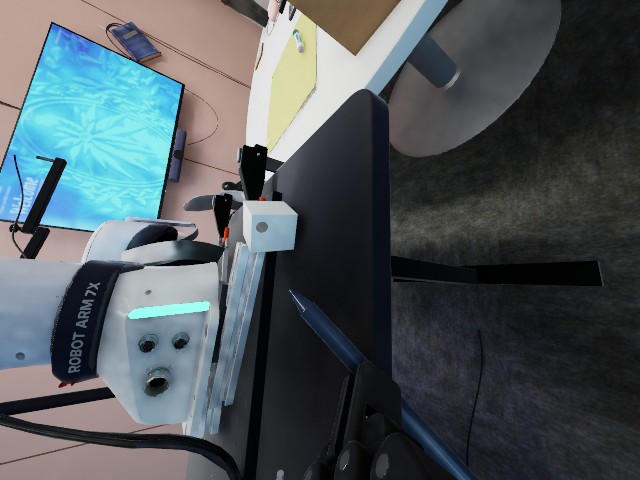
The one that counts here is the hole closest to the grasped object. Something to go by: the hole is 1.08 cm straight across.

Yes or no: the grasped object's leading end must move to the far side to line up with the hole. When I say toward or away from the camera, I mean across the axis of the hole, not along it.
yes
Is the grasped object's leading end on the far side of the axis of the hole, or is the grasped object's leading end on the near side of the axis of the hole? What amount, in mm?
near side, 2 mm
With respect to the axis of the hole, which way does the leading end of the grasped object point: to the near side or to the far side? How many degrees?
near side, 37°
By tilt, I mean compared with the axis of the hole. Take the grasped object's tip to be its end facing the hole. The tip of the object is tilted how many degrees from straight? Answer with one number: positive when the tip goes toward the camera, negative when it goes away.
+37°
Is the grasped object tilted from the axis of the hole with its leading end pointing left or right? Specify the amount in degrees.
left, 12°
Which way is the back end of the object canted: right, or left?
It's canted right.
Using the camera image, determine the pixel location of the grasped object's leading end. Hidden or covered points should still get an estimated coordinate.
(289, 289)
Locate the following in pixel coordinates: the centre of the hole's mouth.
(262, 227)
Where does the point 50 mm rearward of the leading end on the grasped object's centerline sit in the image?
(354, 360)
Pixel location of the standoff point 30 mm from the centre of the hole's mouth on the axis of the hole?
(270, 241)
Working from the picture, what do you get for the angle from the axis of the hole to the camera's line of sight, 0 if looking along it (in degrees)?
25°
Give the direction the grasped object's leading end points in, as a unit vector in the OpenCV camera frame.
[-0.70, -0.67, 0.24]
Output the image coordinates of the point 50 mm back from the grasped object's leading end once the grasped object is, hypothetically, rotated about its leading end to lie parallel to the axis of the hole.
(331, 366)
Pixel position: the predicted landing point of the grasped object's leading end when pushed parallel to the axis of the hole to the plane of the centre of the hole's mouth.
(256, 227)
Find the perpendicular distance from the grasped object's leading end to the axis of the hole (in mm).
5 mm
